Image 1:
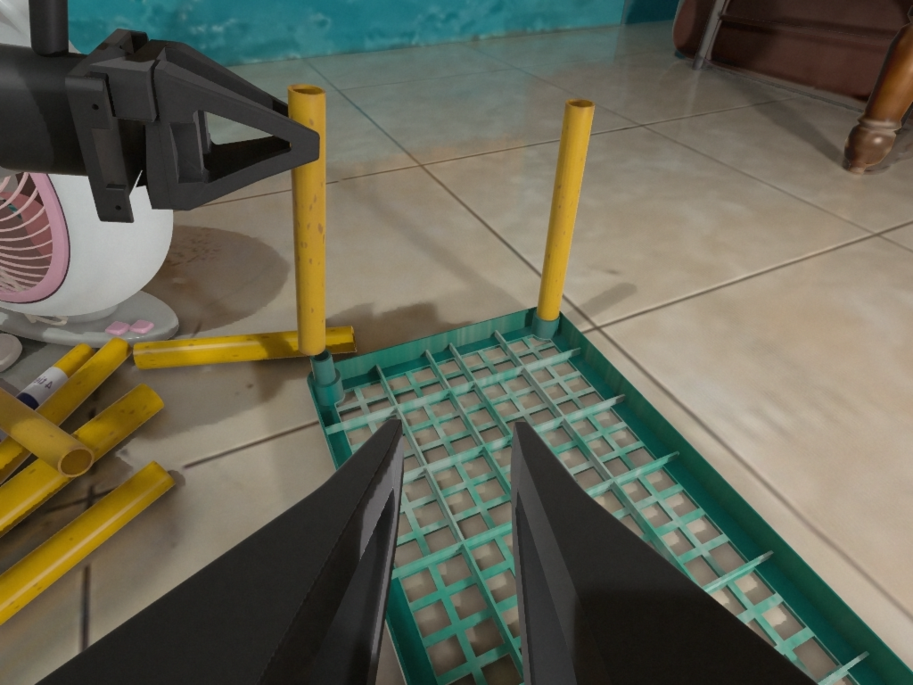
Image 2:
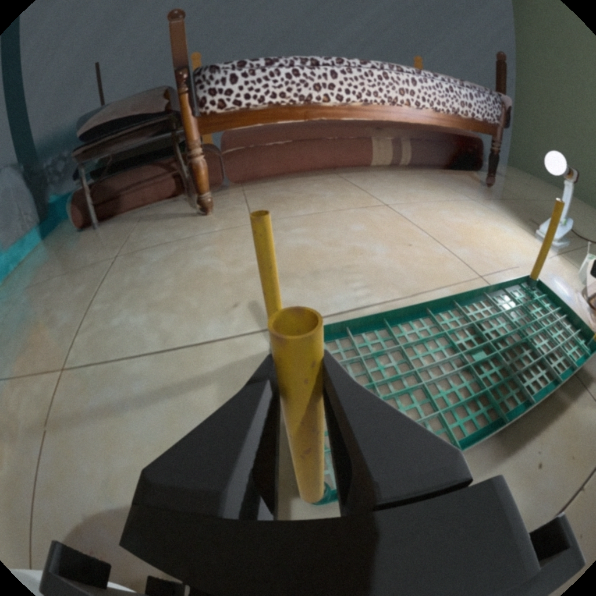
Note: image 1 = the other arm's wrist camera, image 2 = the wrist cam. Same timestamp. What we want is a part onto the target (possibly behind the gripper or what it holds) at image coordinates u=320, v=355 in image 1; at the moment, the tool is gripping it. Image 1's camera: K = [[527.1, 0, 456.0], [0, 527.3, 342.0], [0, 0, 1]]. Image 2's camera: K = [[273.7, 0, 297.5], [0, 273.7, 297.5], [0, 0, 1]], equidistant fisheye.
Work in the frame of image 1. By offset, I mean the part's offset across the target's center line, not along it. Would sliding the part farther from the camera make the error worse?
Yes

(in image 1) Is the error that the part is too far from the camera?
Yes

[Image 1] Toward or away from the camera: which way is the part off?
Away from the camera

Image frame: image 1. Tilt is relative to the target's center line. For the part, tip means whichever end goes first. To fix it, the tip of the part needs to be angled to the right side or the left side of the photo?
It needs to be angled to the right side.

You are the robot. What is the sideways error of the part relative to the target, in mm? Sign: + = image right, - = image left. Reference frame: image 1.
-4.8 mm
